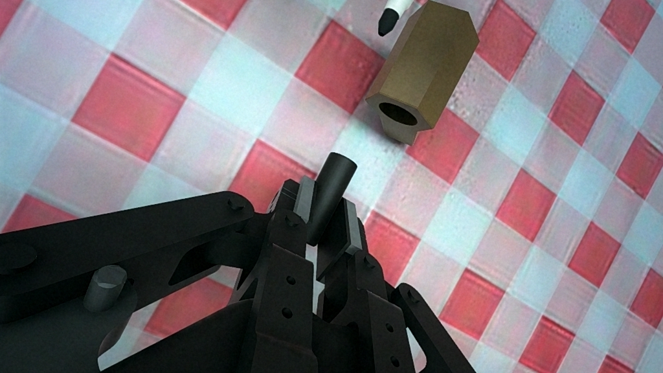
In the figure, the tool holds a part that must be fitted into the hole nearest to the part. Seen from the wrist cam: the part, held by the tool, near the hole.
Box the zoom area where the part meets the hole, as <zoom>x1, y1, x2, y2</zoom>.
<zoom>300, 40, 500, 240</zoom>
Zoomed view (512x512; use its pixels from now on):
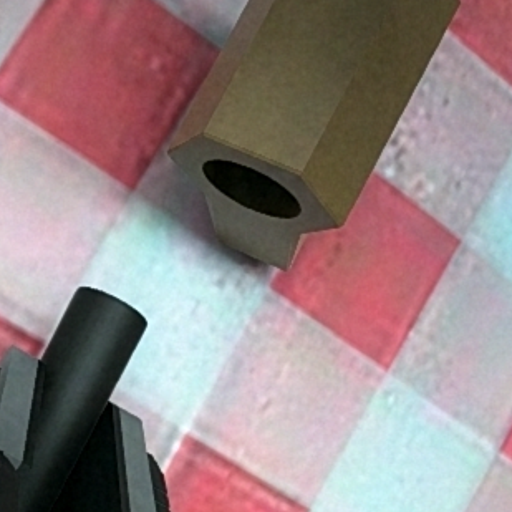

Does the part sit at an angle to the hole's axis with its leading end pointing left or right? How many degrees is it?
1.1 deg left

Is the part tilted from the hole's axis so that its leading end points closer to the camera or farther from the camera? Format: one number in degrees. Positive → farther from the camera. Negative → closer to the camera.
7.3

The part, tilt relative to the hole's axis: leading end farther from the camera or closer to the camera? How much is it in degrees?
7.3 deg farther

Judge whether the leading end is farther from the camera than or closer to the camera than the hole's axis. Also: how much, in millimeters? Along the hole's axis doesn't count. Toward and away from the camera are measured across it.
0.9 mm closer
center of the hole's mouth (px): (250, 190)
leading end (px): (112, 307)
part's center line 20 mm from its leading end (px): (63, 401)
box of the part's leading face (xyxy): [76, 286, 148, 327]
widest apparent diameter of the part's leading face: 80 px
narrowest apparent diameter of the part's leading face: 21 px
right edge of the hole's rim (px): (299, 215)
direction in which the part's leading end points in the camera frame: [0.45, -0.88, 0.16]
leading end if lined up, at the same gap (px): (171, 339)
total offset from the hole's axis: 12.6 mm
